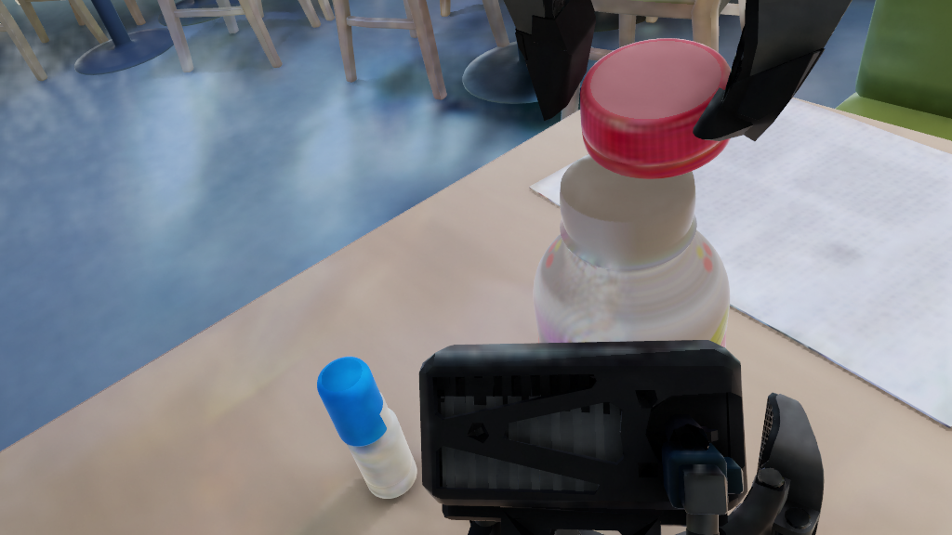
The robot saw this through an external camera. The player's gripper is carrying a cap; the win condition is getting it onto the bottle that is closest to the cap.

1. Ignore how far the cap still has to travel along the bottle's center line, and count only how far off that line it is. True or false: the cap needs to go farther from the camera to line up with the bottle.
False

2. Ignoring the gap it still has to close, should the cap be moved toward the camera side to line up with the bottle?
Yes

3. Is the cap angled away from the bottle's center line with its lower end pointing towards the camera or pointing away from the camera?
Away

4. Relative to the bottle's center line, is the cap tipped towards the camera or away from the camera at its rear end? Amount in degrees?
Towards, 9°

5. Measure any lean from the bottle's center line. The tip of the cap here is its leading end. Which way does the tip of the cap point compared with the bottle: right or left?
Right

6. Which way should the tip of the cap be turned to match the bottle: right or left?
Left

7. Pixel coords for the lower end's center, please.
[656, 129]

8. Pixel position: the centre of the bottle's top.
[625, 180]

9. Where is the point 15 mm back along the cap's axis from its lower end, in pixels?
[654, 85]

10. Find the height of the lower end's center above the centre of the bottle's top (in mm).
8.9 mm

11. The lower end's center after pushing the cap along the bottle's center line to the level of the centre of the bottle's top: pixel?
[655, 155]
